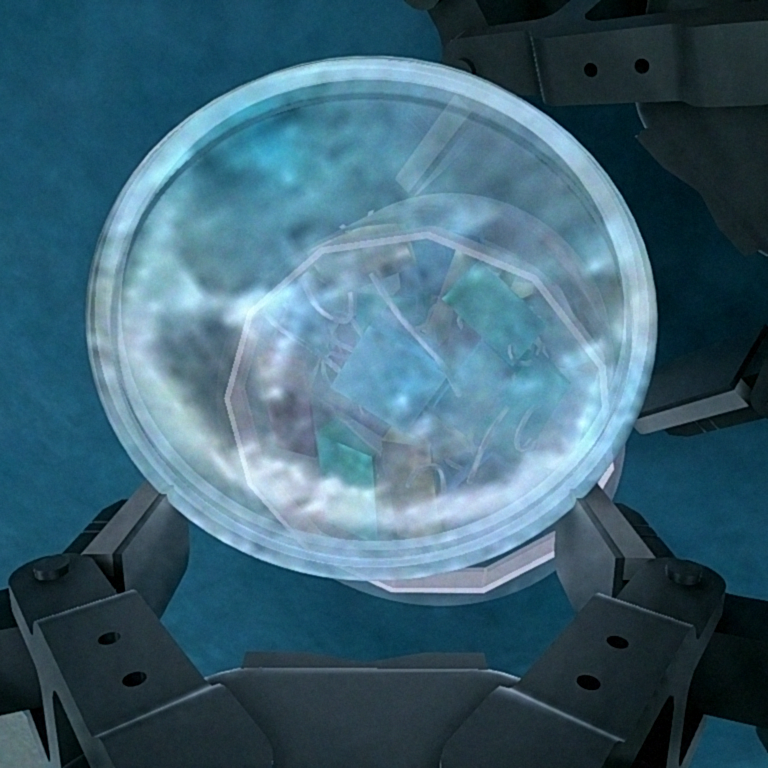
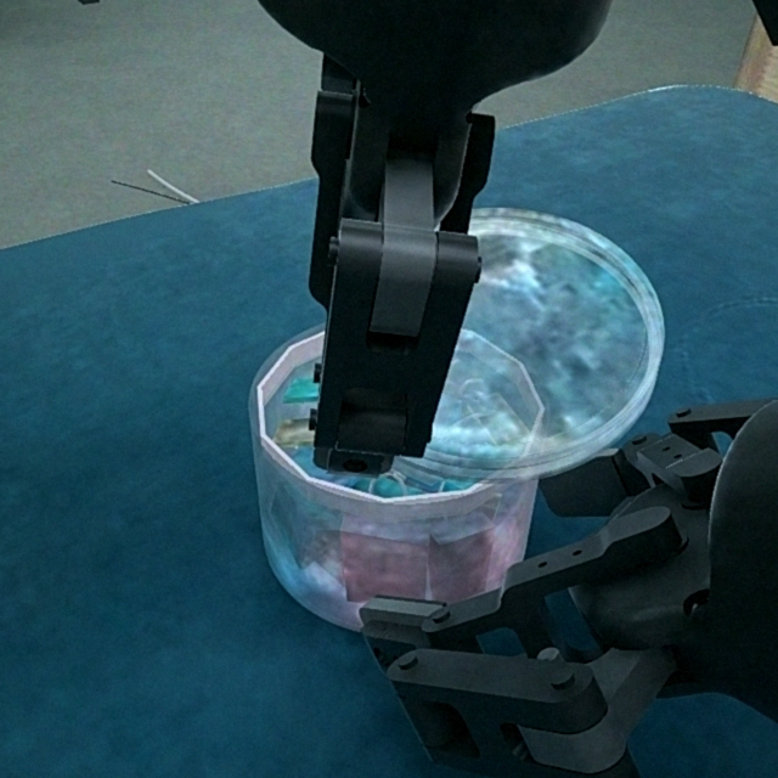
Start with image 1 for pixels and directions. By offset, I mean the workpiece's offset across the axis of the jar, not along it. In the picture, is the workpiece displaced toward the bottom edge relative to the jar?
No
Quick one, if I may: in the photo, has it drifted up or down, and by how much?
Up, 28.0 mm
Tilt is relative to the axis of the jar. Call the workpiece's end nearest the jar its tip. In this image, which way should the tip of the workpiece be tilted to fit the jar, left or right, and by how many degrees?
Right, 14 degrees
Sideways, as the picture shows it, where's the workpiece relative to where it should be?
Too far left
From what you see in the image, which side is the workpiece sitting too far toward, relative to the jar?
The left
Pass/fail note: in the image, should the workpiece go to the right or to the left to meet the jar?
To the right
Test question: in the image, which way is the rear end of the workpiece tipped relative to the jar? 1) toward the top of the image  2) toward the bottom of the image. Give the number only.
2
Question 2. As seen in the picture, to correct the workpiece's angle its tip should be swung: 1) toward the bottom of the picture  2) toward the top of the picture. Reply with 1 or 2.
1
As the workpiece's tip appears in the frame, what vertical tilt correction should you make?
Tip tilted down
